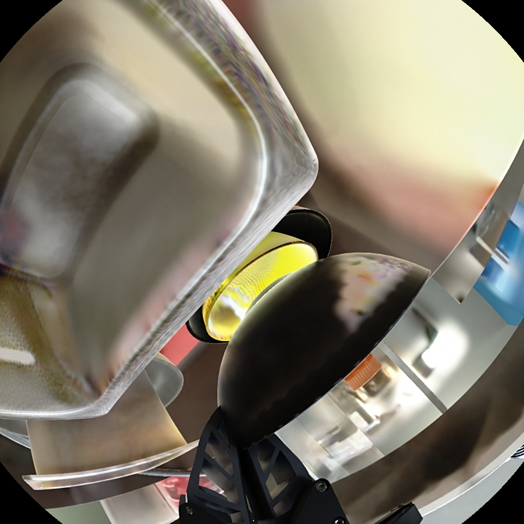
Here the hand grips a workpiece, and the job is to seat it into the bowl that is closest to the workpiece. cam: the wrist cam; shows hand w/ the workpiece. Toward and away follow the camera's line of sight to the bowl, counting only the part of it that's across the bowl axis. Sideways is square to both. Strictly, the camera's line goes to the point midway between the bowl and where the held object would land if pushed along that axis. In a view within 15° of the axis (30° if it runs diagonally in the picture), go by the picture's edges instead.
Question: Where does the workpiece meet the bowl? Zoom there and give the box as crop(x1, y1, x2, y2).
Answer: crop(140, 190, 410, 460)
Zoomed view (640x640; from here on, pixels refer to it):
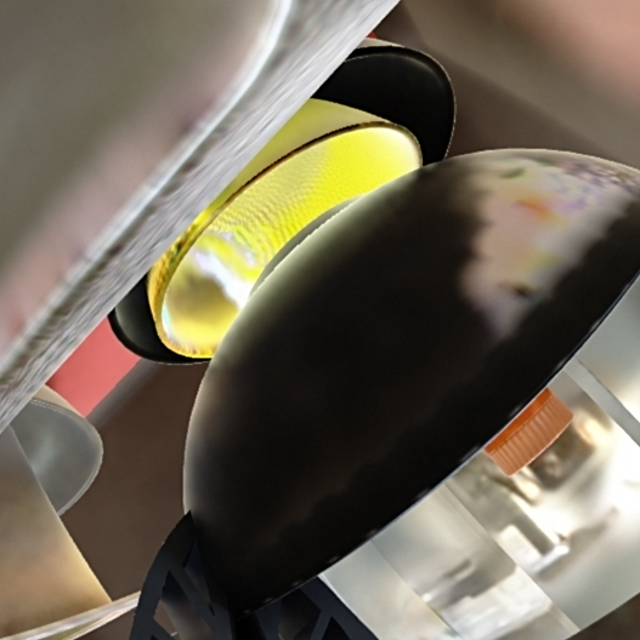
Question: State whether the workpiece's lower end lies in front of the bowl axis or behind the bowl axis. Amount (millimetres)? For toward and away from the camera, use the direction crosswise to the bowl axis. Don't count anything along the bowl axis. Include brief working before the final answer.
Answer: Leading end at [323, 267], bowl at [300, 254]
Gap along the axis ≈ 12.7 mm
Pushed straight in, it lands at [301, 241]
Its miss has a component of 9.4 px toward the viewer
Scale that way ≈ 1.27 px/mm
Offset = 9.4 / 1.27 = 7.4 mm
=> in front, 7.4 mm
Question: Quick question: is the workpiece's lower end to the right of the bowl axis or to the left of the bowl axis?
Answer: right
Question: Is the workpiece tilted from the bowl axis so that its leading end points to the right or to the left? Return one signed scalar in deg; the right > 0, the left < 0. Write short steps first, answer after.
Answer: Leading end at [323, 267]
50 mm back along its center line: [429, 380]
If it were straight, that would be at [426, 382]
The difference has a component of 3.8 px to the right
At about 3.41 px/mm, that's 3.8 / 3.41 = 1.1 mm
Its tail end leans asin(1.1 / 50) = 1° that way, so its leading end points to the left
=> -1
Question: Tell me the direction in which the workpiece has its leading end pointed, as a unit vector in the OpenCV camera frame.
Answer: [-0.60, -0.60, 0.54]
